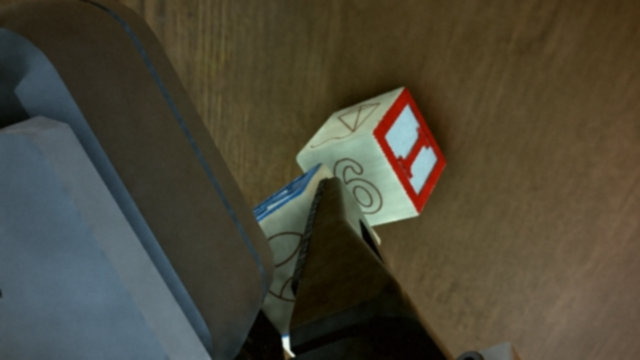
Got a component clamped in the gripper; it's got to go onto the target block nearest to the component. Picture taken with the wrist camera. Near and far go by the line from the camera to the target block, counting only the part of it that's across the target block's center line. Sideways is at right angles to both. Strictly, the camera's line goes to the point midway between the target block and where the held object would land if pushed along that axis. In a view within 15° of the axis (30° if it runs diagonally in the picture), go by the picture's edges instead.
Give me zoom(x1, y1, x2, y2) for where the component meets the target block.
zoom(180, 30, 510, 360)
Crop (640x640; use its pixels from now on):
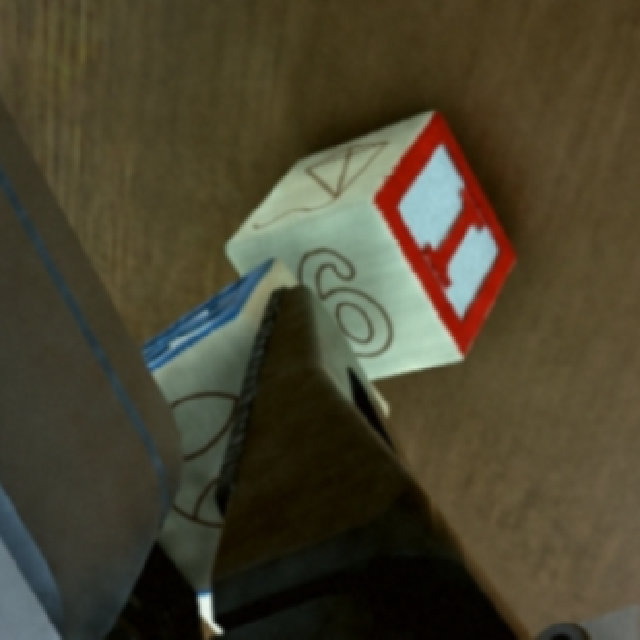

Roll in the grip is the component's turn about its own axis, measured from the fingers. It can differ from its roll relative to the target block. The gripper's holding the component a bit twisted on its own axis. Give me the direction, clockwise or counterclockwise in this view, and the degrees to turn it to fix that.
Clockwise, 9°

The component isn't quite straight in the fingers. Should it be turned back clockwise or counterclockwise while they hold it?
It should be turned back clockwise, 9 degrees.

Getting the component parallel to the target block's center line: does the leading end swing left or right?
right

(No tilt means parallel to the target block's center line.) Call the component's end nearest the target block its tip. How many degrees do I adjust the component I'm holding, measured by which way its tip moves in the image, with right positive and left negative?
3°

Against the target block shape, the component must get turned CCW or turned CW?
CW

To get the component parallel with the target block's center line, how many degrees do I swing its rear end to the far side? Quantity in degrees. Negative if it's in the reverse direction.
25

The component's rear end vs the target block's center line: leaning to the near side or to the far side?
near side

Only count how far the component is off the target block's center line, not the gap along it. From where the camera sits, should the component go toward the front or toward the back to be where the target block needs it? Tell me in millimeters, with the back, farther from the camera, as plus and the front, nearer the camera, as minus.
-13 mm

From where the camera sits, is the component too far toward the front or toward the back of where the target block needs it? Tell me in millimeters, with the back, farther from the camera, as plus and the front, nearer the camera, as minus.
+13 mm

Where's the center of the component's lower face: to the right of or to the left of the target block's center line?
left

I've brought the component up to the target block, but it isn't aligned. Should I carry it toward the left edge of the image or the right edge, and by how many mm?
The right edge, 3 mm
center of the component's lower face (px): (258, 381)
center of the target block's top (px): (339, 304)
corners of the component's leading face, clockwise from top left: (126, 355), (278, 251), (393, 408), (239, 503)
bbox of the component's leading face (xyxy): [126, 251, 393, 503]
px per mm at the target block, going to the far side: 4.8
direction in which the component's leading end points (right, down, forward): [0.17, -0.28, 0.95]
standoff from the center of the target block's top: 11 mm
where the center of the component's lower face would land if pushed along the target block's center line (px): (286, 341)
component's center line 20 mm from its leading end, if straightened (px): (198, 465)
